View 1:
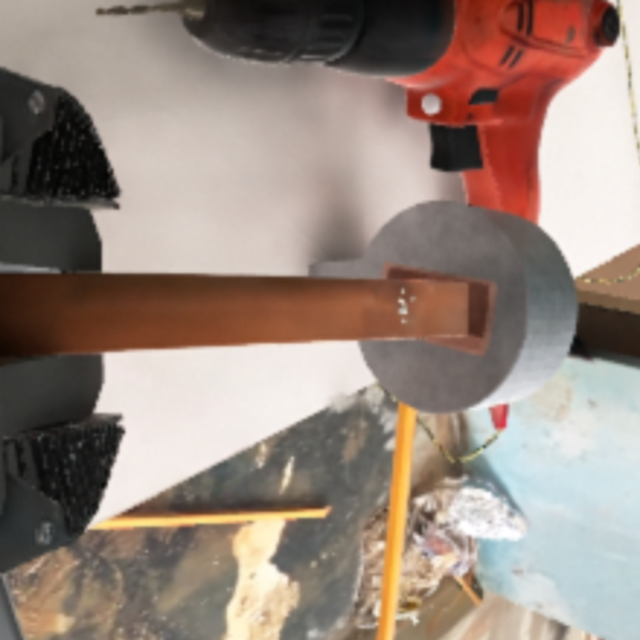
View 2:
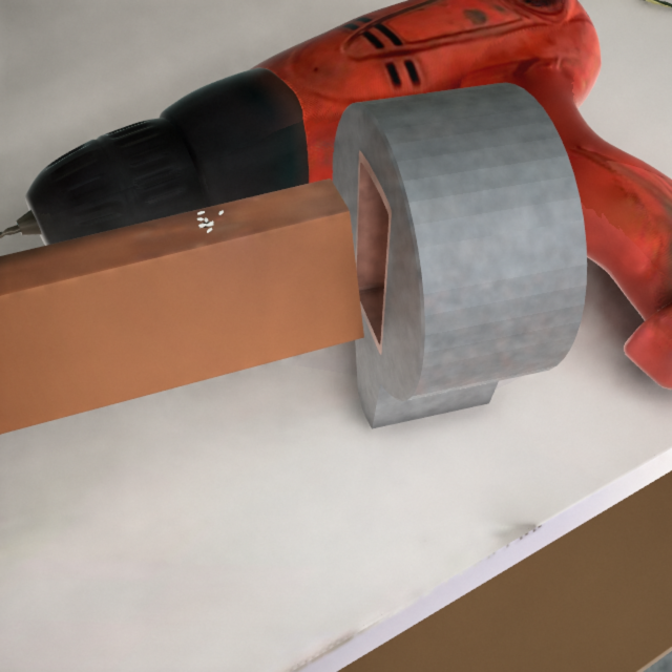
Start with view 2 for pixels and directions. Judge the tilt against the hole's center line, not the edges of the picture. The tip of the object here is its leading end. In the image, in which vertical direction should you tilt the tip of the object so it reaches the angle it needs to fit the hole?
Down
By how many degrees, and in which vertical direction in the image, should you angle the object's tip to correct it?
4° down
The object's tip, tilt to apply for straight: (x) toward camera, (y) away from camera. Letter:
y
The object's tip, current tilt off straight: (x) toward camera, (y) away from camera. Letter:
x
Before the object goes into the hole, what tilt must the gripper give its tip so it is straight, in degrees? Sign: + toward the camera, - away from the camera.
-3°
